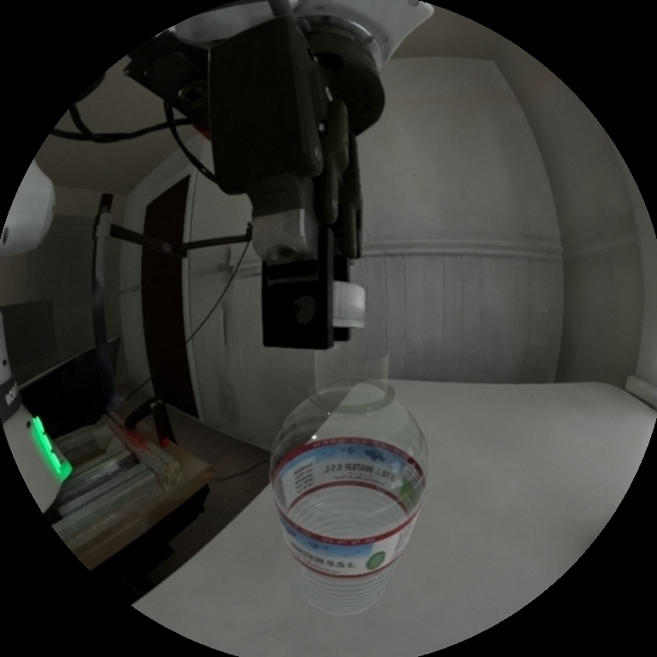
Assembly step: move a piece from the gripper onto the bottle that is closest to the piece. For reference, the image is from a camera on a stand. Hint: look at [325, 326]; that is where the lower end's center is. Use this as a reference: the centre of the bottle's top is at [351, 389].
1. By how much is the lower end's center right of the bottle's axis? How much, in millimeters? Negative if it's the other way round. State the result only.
-8.9
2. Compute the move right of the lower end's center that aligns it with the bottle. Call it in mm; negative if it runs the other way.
8.9
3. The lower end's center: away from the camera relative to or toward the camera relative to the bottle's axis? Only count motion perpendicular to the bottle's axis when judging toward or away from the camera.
Away
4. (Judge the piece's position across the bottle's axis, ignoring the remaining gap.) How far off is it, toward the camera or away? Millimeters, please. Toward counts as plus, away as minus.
-10.4 mm
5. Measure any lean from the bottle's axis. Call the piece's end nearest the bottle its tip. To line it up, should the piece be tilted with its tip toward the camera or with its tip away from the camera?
Tilt it 8° with its tip away from the camera.
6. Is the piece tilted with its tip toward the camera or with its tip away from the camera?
It's tilted 8° with its tip toward the camera.
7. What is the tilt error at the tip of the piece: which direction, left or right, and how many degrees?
Left, 2°
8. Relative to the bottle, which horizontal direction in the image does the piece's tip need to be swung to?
Right
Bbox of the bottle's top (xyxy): [308, 375, 394, 409]
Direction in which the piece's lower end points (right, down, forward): [-0.03, 1.00, -0.01]
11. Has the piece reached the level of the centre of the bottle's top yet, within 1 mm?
No
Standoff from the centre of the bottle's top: 20.8 mm
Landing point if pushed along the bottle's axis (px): [327, 379]
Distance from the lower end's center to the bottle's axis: 13.7 mm
